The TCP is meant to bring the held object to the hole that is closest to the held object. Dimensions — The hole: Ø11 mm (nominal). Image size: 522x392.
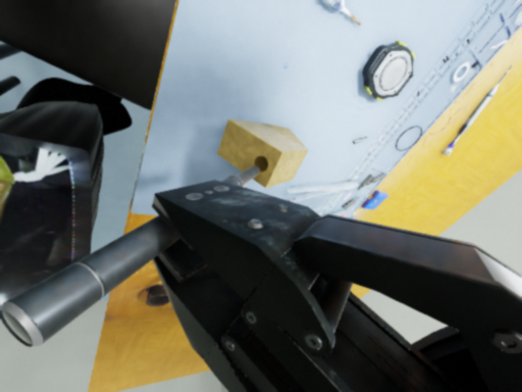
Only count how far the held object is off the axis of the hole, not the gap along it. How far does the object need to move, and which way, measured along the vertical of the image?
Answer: 3.3 mm toward the top
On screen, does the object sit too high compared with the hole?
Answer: No
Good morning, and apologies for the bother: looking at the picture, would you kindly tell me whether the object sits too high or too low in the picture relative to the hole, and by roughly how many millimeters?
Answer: Too low, by 3.3 mm
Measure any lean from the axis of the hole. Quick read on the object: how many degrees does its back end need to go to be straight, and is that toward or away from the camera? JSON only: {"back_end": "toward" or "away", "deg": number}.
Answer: {"back_end": "away", "deg": 10}
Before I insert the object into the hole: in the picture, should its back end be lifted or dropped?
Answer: Lifted
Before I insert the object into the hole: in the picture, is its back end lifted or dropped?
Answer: Dropped
